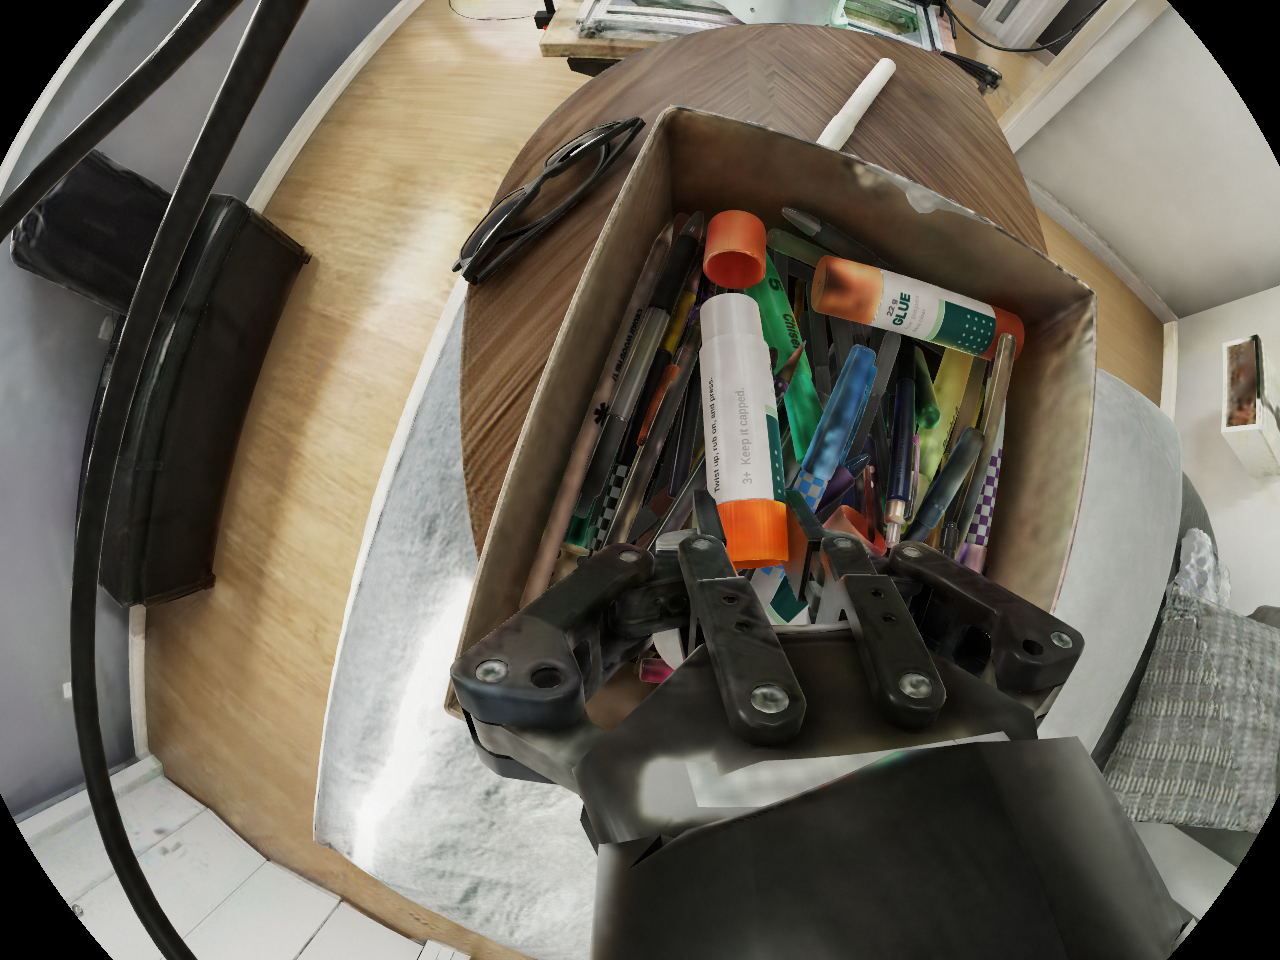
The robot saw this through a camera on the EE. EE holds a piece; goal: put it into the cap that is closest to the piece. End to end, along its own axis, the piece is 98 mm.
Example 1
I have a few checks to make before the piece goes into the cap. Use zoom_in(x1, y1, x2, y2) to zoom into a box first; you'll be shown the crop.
zoom_in(550, 230, 890, 570)
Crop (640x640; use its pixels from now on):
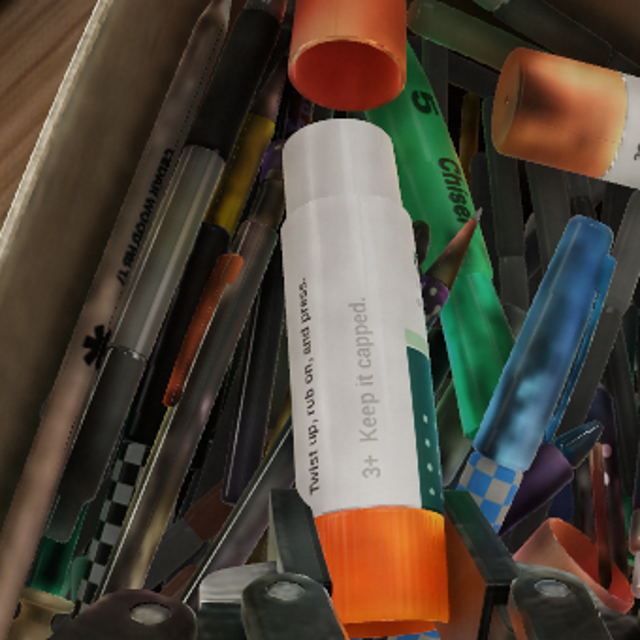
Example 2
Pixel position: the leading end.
[337, 152]
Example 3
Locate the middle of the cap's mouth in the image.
[346, 76]
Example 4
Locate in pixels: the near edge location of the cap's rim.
[349, 39]
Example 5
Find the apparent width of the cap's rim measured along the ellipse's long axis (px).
108 px
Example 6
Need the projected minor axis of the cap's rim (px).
68 px
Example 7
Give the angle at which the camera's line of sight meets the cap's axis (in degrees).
49°
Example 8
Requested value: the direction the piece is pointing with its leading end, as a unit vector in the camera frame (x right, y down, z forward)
[-0.01, -0.96, 0.29]
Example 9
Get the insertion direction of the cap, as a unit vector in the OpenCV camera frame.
[0.15, -0.95, 0.26]
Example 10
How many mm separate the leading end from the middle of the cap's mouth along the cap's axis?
21.6 mm
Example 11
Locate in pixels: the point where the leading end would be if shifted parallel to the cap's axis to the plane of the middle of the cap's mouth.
[343, 76]
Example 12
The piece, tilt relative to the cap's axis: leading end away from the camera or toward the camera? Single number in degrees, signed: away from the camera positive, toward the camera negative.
1
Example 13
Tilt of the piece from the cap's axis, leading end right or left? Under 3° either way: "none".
Left
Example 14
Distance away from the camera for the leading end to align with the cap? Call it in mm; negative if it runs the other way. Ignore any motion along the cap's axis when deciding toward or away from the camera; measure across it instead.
-0.1
